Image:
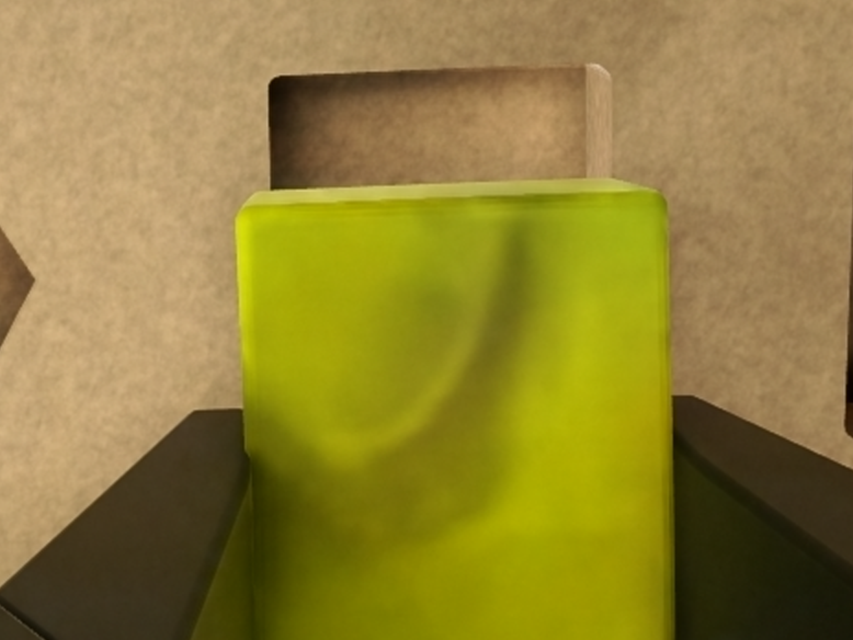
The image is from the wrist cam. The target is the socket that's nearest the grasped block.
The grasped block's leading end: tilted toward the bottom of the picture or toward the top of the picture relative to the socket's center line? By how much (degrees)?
4.4° down
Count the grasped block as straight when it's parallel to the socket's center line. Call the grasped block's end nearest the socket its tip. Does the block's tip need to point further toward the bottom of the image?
No
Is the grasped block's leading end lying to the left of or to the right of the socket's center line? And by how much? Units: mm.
2.4 mm left
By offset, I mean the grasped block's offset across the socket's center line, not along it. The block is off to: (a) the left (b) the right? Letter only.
a
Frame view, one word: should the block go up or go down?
up
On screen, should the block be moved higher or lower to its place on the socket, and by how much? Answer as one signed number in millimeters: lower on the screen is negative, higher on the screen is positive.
+5.7 mm
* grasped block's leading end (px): [435, 398]
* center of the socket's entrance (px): [441, 266]
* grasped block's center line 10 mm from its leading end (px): [453, 431]
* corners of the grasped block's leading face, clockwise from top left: [243, 189], [618, 175], [624, 602], [258, 615]
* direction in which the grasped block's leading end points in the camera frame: [0.00, -0.10, 1.00]
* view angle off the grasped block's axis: 14.5°
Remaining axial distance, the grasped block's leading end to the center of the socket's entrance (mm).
Unclear when looking along the axis: probably 11 to 26 mm. A side view would help.
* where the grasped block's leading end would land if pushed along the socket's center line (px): [411, 331]
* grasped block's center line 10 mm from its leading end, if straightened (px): [451, 442]
